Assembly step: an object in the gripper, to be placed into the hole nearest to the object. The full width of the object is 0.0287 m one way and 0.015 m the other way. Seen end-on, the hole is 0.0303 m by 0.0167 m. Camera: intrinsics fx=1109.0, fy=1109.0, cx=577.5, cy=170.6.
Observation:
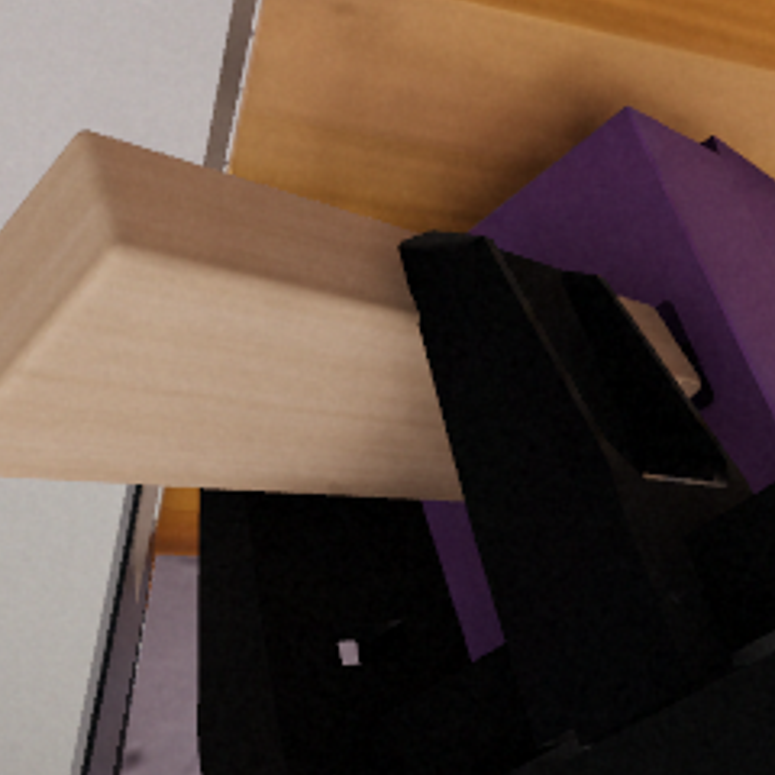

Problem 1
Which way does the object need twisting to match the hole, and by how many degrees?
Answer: Clockwise, 9°
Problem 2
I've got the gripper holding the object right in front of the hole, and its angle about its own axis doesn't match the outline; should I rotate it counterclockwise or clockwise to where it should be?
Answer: Rotate it 9° clockwise.
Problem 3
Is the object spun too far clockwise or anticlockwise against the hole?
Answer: anticlockwise
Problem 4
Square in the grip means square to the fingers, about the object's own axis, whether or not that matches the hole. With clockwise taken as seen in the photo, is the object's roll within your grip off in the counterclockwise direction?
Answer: Yes
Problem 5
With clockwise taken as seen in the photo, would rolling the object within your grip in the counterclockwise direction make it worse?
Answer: Yes
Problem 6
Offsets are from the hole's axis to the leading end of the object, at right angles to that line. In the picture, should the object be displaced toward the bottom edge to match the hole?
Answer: No
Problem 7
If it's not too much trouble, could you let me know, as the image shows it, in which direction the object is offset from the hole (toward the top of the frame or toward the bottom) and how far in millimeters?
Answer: Toward the bottom of the frame, 0.9 mm
